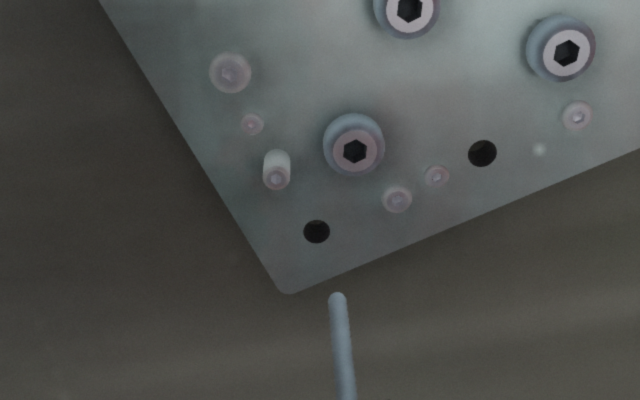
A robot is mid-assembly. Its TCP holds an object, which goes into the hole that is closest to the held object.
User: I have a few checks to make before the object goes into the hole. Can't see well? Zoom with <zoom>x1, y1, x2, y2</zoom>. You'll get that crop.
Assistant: <zoom>130, 50, 480, 400</zoom>
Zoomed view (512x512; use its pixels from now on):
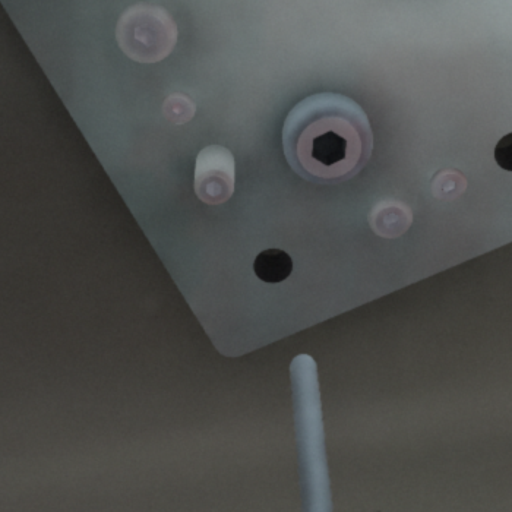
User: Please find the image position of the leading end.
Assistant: (302, 363)
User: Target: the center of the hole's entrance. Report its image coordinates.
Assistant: (273, 265)
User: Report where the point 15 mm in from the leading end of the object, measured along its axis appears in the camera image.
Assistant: (310, 441)
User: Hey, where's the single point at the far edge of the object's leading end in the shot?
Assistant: (303, 375)
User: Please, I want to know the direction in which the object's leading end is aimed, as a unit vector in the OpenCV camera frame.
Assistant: [-0.04, -0.46, 0.89]
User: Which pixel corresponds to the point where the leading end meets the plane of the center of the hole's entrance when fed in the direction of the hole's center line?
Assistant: (291, 250)
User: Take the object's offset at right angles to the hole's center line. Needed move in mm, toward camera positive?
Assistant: -2.4 mm
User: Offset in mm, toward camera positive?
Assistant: 2.4 mm
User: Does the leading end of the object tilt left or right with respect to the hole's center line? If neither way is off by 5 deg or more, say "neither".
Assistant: neither
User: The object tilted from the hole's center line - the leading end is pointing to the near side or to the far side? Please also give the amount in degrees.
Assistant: 1 deg to the near side
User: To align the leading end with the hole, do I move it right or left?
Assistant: left
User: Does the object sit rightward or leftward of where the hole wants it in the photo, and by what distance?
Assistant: Rightward, 3.0 mm
